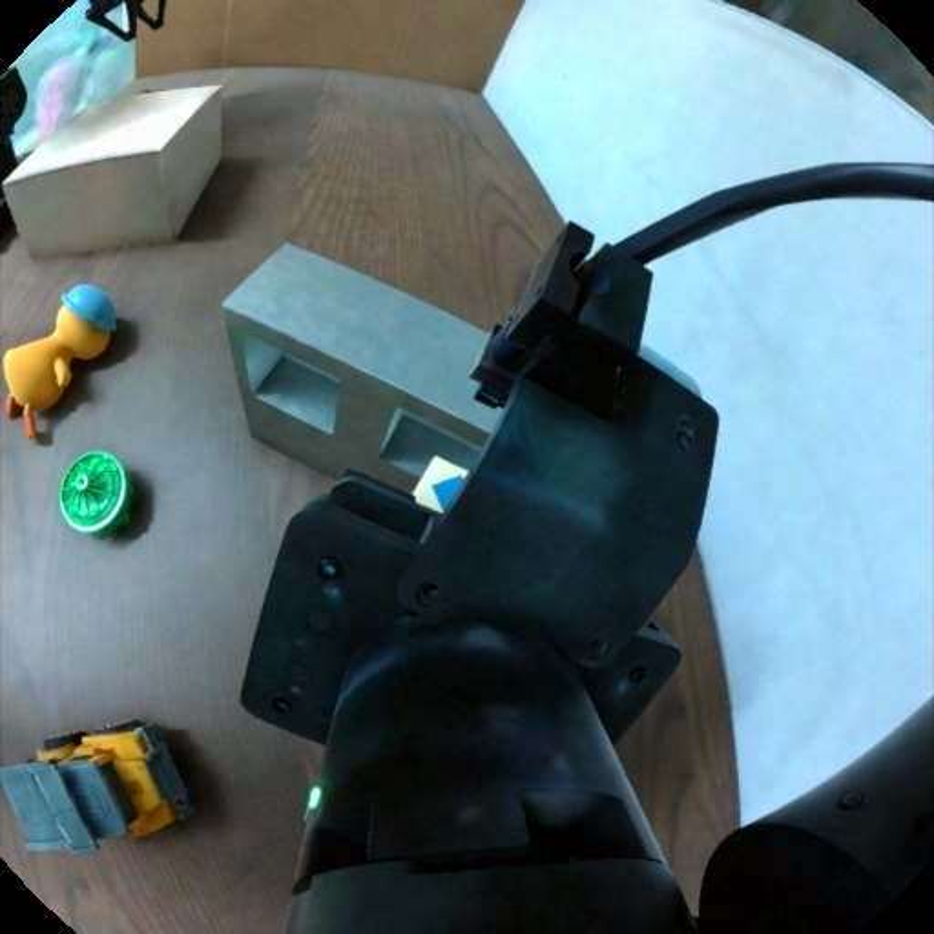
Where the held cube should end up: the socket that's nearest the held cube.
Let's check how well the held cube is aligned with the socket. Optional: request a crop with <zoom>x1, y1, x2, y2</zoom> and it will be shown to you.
<zoom>300, 220, 730, 650</zoom>
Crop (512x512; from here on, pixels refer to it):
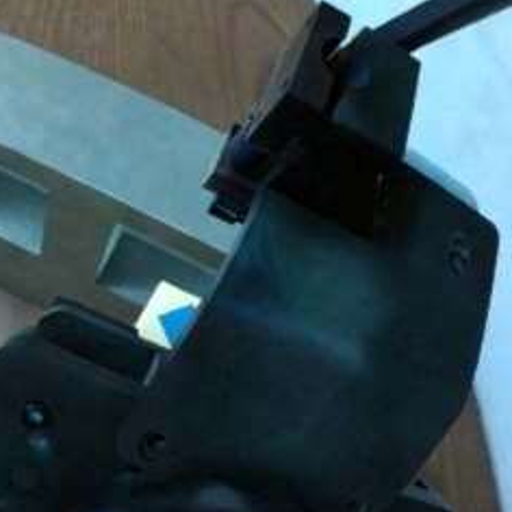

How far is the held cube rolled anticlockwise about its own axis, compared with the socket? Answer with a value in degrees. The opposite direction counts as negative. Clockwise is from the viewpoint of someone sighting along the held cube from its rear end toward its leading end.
1

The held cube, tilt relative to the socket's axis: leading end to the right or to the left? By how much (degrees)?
0°

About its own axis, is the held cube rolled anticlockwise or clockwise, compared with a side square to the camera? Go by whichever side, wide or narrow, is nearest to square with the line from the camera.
Clockwise

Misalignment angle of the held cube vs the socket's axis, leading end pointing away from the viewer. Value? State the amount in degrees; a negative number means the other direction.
-2

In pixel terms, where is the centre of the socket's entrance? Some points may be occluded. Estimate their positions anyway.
[163, 284]

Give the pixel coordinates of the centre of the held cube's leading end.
[206, 334]

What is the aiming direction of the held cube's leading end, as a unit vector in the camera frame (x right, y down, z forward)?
[0.32, -0.83, 0.46]

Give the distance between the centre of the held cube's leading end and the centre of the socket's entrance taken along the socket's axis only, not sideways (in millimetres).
13.5

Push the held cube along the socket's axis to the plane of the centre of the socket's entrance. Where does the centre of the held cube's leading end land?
[217, 304]
